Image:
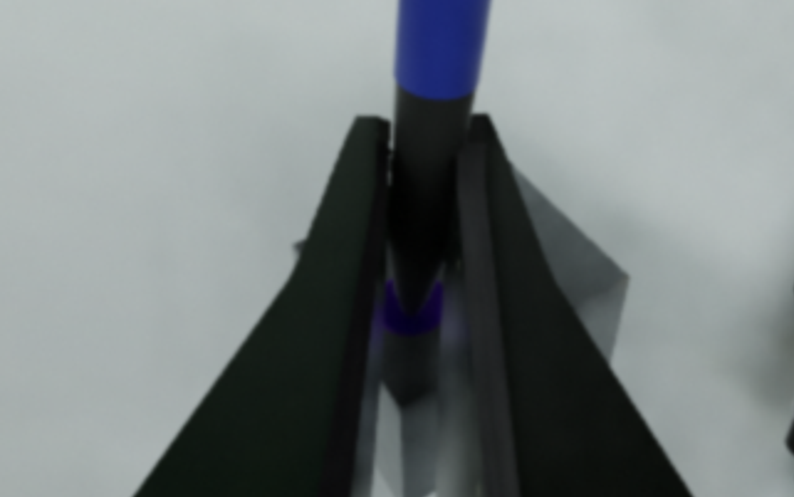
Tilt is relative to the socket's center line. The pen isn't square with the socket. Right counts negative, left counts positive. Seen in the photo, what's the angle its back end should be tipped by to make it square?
5°

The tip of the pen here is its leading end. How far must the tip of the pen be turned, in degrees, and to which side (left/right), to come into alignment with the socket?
5 degrees, right

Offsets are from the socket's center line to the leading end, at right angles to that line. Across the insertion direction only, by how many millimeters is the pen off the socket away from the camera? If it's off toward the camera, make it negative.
-1.6 mm

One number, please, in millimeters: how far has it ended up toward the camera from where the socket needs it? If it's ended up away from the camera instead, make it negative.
+1.6 mm
